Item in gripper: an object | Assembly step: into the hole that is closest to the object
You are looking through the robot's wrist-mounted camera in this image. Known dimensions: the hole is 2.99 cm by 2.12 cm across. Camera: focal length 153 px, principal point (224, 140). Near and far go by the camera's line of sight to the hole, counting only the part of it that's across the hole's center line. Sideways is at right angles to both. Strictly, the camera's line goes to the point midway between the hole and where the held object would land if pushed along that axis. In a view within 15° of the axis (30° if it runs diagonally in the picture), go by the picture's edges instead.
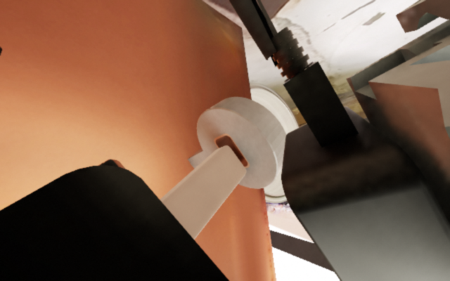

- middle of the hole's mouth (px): (230, 152)
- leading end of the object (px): (232, 159)
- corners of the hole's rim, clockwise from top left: (213, 140), (228, 134), (249, 165), (233, 168)
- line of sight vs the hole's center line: 55°
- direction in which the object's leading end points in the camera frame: [0.60, -0.53, 0.60]
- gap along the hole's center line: 2 mm
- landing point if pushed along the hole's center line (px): (234, 157)
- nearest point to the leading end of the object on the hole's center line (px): (229, 154)
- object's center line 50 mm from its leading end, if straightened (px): (185, 208)
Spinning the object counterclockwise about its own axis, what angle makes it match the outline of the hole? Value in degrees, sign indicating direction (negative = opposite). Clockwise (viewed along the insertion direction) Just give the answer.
-2
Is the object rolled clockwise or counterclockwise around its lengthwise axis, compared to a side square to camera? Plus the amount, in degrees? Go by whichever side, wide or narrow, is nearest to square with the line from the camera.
clockwise, 18°
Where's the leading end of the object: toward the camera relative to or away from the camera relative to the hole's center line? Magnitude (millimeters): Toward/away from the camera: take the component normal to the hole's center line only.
away, 2 mm
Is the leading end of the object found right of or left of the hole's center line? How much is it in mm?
right, 5 mm
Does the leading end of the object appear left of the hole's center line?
no
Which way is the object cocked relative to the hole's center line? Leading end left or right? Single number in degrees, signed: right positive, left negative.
0
